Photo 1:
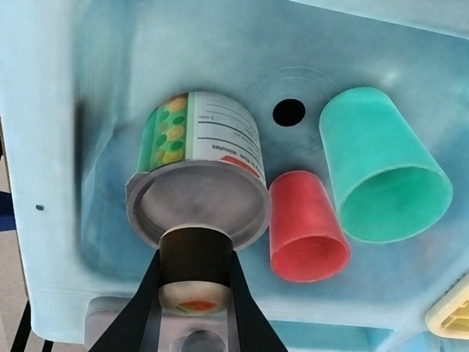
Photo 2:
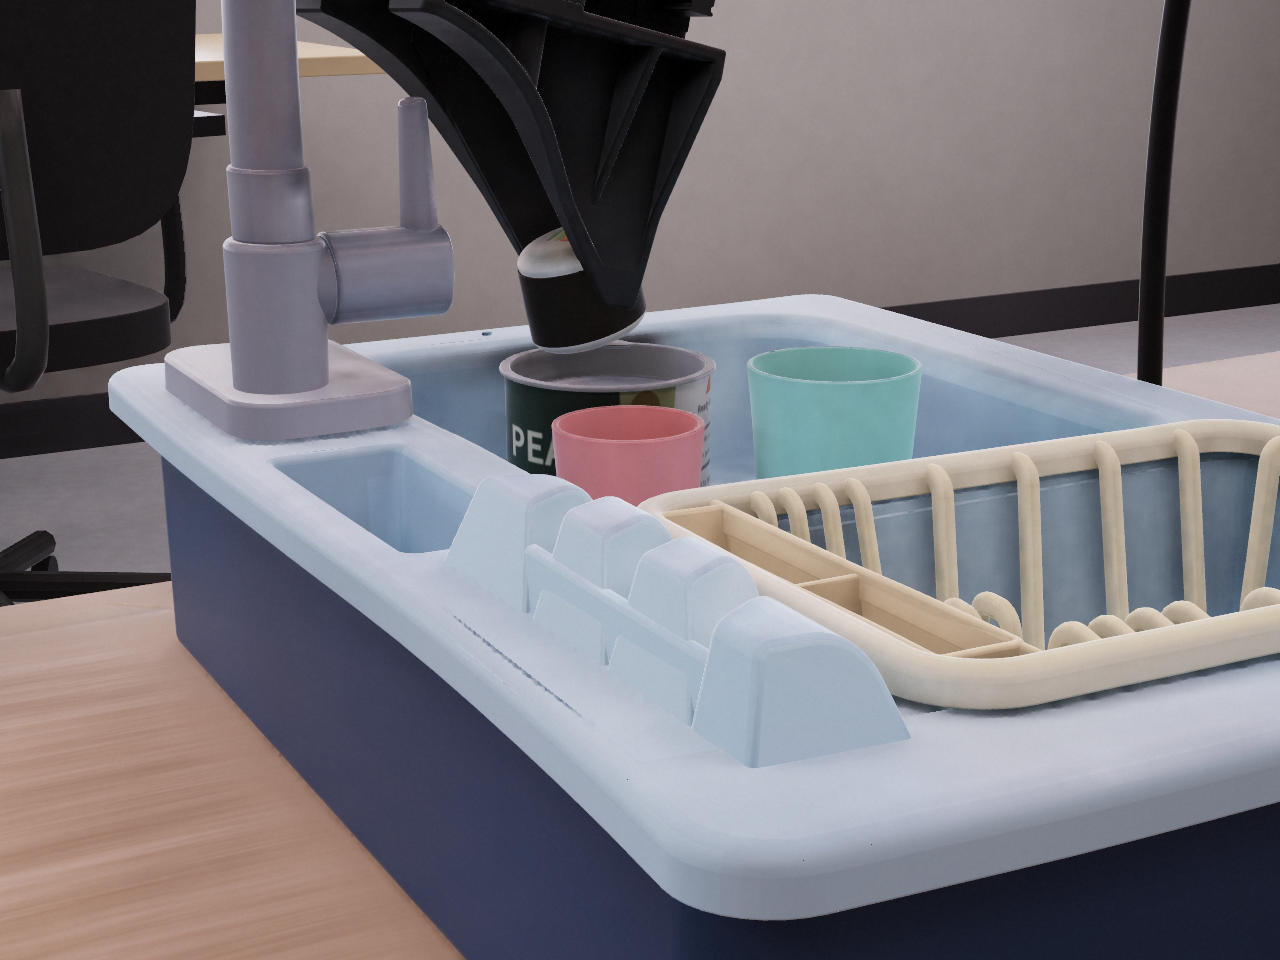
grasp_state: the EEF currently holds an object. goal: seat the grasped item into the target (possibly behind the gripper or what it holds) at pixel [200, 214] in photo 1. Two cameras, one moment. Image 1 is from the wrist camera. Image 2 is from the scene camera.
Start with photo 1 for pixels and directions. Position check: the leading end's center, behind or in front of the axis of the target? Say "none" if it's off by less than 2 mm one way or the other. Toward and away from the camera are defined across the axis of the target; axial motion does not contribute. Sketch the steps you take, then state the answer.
Photo 1: leading end at (196, 236), target at (200, 214)
Photo 2: leading end at (592, 336), target at (607, 364)
Let g be the gap along the axis, d the offset away from photo 1's camera, and s the offset to the right in photo 1
s ≈ -1.7 mm
In photo 1 it looks 9.7 mm out along the axis: 0.74 g + 0.68 d = 9.7
In photo 2 it looks 8.5 mm out along the axis: 0.98 g - 0.12 d - 0.17 s = 8.5
Solving: g = 8.9 mm, d = 4.5 mm
Final answer: Behind
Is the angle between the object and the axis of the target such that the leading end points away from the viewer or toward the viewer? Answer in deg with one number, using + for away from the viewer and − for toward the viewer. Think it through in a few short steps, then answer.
Leading end at (196, 236)
30 mm back along its center line: (195, 302)
If it were straight, that would be at (195, 294)
The difference has a component of 10.4 px away from the viewer
At about 1.35 px/mm, that's 10.4 / 1.35 = 7.7 mm
Its tail end leans asin(7.7 / 30) = 15° that way, so its leading end points toward the viewer
Final answer: -15
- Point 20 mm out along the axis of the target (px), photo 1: (200, 249)
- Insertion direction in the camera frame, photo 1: [-0.05, -0.67, 0.74]
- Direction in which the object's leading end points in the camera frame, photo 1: [-0.03, -0.84, 0.54]
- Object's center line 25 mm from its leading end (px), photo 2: (573, 260)
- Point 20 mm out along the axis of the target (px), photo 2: (607, 300)
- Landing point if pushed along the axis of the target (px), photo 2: (592, 365)
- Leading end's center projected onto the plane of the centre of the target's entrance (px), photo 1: (196, 221)
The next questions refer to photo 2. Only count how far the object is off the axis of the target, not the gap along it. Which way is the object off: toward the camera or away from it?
Toward the camera, 1.3 mm.
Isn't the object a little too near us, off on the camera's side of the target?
Yes
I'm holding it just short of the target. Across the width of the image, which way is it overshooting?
To the left.
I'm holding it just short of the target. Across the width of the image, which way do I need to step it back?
To the right.
